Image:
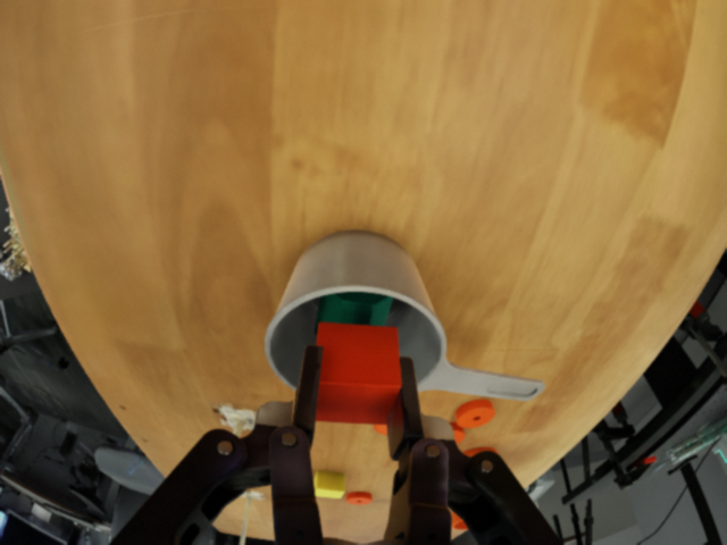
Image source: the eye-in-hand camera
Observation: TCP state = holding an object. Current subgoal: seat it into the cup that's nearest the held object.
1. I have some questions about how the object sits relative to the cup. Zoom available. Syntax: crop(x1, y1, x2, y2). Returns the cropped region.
crop(260, 150, 610, 500)
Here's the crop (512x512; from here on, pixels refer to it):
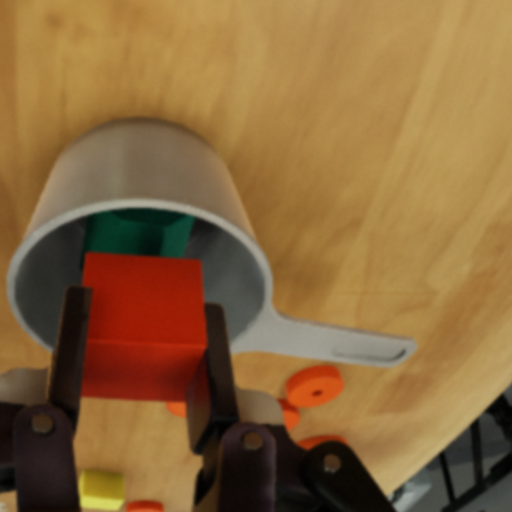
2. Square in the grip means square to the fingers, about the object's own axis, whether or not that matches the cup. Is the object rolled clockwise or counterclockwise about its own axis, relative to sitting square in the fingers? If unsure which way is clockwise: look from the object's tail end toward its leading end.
counterclockwise
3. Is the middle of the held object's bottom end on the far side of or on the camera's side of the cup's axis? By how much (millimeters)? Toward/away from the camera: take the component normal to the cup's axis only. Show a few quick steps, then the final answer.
Leading end at (139, 287), cup at (139, 305)
Gap along the axis ≈ 1.1 mm
Pushed straight in, it lands at (139, 284)
Its miss has a component of 21.0 px towards the camera
Scale that way ≈ 2.07 px/mm
Offset = 21.0 / 2.07 = 10.1 mm
Answer: camera's side, 10.1 mm
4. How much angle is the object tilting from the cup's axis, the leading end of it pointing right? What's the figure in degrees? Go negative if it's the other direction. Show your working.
Leading end at (139, 287)
30 mm back along its center line: (138, 367)
If it were straight, that would be at (139, 368)
The difference has a component of 0.9 px left
At about 3.73 px/mm, that's 0.9 / 3.73 = 0.2 mm
Its tail end leans asin(0.2 / 30) = 0° that way
Answer: 0
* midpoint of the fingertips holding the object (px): (139, 316)
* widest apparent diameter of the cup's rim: 249 px
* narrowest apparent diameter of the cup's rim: 164 px
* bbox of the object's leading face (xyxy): [84, 249, 201, 318]
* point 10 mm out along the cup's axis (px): (139, 329)
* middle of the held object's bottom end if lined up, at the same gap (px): (139, 308)
